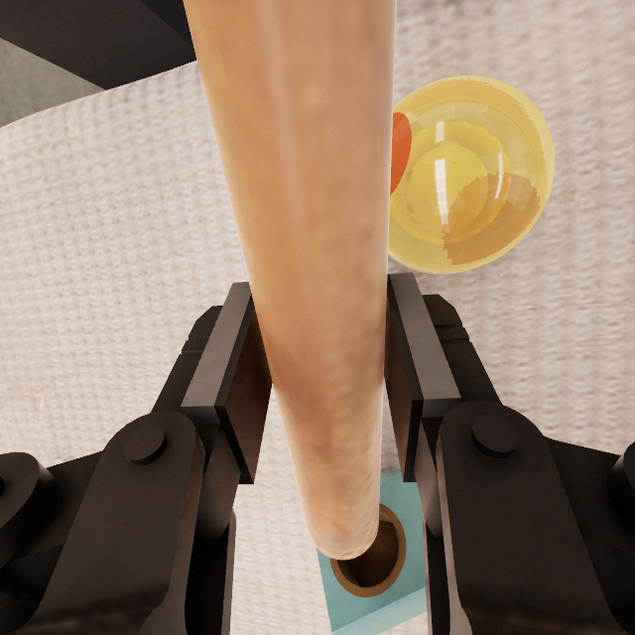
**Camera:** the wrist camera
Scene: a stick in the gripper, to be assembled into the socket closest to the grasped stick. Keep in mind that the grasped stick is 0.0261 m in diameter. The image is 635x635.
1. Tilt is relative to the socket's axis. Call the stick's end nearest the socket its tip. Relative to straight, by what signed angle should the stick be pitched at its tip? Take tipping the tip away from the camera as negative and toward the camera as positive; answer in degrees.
+19°
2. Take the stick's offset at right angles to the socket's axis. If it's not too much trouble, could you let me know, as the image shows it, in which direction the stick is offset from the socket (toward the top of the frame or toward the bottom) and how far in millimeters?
Toward the top of the frame, 2.0 mm
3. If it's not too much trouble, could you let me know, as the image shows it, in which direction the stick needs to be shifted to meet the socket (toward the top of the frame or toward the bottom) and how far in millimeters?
Toward the bottom of the frame, 2.0 mm
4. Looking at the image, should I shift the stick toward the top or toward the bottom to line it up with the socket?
Shift it toward the bottom of the image.
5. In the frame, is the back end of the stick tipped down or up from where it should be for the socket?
up
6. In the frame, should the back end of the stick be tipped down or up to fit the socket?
down
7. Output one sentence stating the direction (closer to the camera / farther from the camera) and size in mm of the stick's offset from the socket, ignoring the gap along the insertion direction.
The stick is 1.6 mm farther from the camera.
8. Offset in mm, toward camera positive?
-1.6 mm
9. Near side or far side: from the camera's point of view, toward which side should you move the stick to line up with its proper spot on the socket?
Near side
